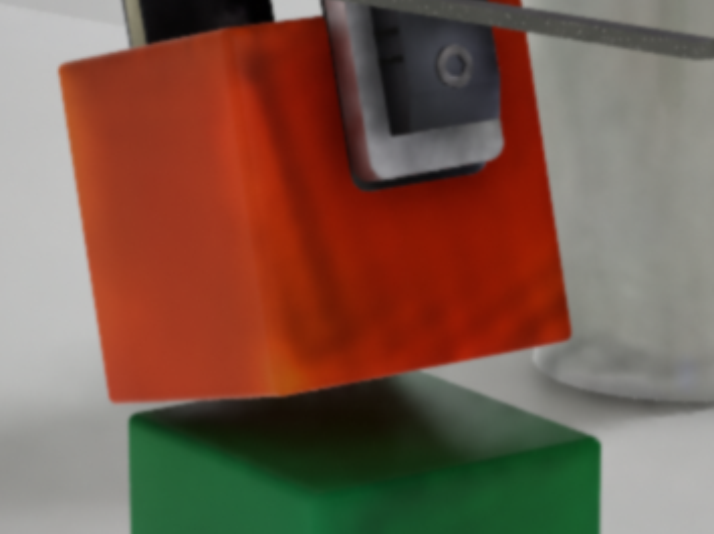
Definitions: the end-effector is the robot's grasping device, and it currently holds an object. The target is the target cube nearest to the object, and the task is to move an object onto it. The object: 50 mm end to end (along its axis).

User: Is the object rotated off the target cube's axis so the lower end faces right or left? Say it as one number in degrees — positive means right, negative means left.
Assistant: 8
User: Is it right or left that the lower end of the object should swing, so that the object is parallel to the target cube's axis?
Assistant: Left
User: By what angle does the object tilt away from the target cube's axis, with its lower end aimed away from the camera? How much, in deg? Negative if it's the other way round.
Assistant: -12
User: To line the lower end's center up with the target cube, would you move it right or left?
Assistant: Right
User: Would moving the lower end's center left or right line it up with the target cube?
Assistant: Right
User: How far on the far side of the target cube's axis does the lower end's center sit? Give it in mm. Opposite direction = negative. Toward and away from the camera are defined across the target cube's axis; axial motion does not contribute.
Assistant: 0.8
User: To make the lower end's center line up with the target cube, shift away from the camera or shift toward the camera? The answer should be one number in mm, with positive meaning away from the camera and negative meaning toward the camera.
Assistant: -0.8
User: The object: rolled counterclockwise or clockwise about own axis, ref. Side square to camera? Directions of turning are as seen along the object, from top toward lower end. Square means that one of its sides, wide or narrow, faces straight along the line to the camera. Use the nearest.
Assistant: Counterclockwise
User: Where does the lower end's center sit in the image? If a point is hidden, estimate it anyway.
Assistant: (338, 373)
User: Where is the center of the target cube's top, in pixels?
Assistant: (362, 424)
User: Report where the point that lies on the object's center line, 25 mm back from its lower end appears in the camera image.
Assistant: (312, 200)
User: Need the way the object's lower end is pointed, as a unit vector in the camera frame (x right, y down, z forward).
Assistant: [0.15, 0.99, 0.03]
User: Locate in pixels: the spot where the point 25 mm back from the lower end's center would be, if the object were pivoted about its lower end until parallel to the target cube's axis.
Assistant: (337, 203)
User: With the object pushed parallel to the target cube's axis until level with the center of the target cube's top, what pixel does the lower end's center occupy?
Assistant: (339, 423)
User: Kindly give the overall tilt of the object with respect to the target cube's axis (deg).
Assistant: 15
